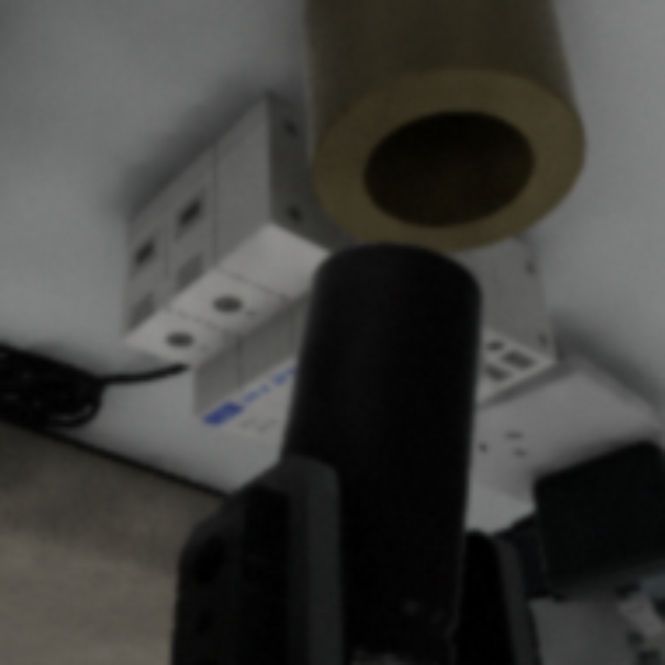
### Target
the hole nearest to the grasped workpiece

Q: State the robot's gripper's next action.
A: Swing the grasped workpiece's rear end 11° right, pivoting on its leading end. Move the grasped workpiece 11.7 mm right and 7.8 mm away from the camera. Then guide it straight in.

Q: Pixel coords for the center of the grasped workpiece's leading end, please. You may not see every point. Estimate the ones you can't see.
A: [398, 289]

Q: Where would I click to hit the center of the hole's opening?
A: [448, 174]

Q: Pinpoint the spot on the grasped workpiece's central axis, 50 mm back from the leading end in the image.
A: [361, 574]

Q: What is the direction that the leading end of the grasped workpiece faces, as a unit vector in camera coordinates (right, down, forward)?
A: [0.10, -0.90, 0.42]

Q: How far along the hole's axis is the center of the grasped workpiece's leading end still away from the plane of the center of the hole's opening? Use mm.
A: 30.2 mm

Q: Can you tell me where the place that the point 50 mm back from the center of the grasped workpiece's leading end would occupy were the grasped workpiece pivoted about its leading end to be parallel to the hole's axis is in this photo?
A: [427, 572]

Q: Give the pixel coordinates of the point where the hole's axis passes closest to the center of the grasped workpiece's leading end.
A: [467, 305]

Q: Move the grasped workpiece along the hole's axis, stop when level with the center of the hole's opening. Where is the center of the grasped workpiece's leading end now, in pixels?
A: [384, 154]
